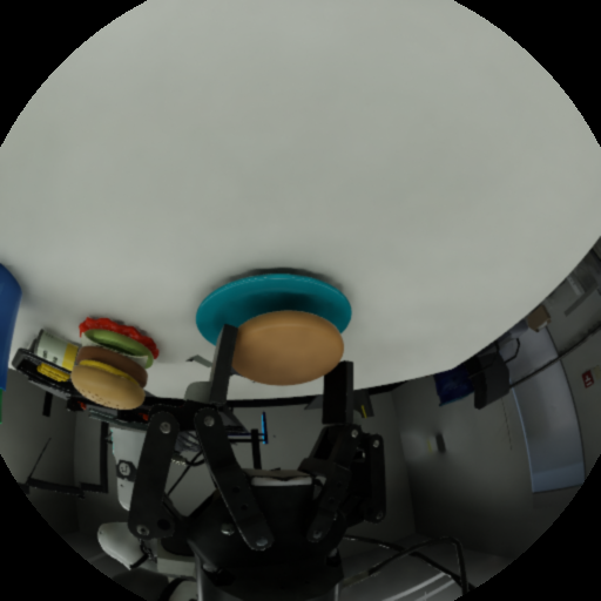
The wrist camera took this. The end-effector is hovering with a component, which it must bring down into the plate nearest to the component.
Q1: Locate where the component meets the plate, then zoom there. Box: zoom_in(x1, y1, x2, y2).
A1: zoom_in(110, 170, 430, 490)
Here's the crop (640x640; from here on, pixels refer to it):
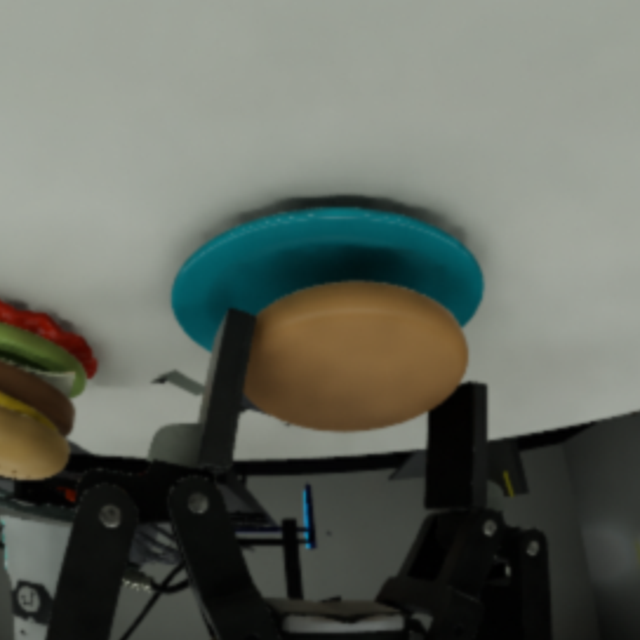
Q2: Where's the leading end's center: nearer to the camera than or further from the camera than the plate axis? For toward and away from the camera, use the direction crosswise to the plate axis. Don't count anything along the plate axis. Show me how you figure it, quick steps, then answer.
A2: Leading end at (351, 355), plate at (328, 317)
Gap along the axis ≈ 16.9 mm
Pushed straight in, it lands at (346, 304)
Its miss has a component of 11.3 px nearer to the camera
Scale that way ≈ 1.56 px/mm
Offset = 11.3 / 1.56 = 7.2 mm
Answer: Nearer
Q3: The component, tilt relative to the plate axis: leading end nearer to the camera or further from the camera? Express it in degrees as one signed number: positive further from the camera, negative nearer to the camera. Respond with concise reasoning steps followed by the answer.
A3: If it were straight, the component would be seen about 66° from end-on
It's seen about 55° from end-on
Its rear end leans 66 - 55 = 11° nearer to the camera, so its leading end points further from the camera
Answer: 11
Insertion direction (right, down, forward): [-0.12, -0.81, 0.57]
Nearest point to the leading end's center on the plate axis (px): (331, 366)
